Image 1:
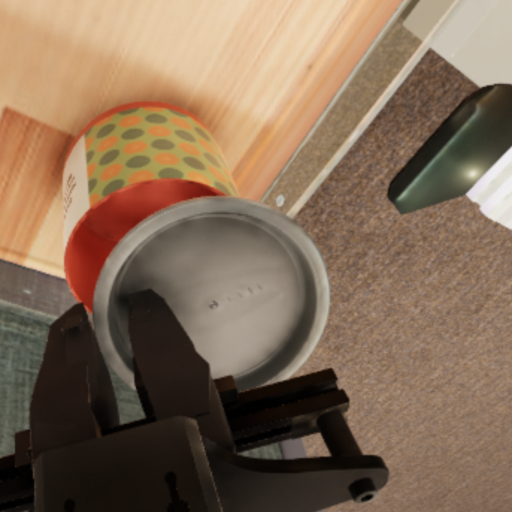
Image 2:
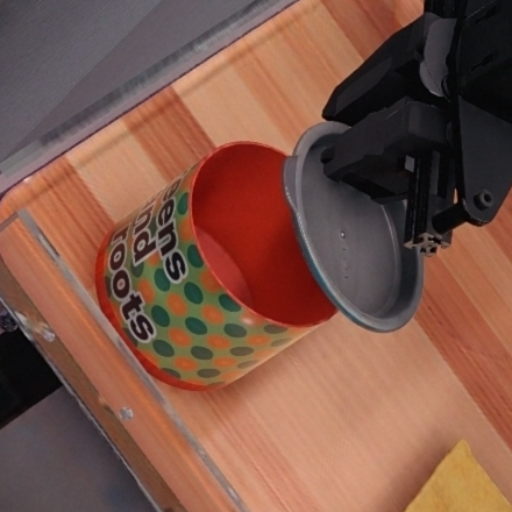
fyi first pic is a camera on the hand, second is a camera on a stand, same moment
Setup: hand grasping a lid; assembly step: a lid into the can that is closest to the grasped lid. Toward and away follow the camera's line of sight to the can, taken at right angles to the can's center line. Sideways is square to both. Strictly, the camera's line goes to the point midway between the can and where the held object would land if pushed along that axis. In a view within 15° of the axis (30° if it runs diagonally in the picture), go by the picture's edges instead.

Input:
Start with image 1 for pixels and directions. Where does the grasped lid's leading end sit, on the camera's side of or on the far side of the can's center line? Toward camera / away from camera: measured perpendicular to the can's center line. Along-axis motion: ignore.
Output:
camera's side

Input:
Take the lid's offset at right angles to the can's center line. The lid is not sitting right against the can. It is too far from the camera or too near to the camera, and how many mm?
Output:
Too near to the camera, by 5.4 mm.

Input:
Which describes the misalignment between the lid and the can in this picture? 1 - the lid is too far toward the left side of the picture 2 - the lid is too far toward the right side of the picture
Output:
2

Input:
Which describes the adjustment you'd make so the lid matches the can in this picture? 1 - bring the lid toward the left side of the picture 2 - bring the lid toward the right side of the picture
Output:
1

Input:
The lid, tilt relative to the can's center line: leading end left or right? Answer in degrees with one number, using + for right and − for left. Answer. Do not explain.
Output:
0

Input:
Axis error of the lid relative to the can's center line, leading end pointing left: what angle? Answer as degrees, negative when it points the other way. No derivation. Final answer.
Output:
0

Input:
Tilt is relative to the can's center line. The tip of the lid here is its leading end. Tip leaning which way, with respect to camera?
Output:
Away from the camera.

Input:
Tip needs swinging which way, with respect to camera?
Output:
Toward the camera.
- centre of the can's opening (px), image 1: (161, 264)
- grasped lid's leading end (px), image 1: (209, 304)
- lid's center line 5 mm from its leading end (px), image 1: (211, 312)
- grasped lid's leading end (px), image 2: (343, 232)
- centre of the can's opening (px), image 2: (273, 233)
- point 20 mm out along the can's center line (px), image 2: (312, 206)
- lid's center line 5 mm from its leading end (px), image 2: (356, 227)
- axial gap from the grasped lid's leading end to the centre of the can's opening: 28.8 mm
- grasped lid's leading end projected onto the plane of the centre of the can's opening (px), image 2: (286, 270)
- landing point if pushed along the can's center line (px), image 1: (192, 243)
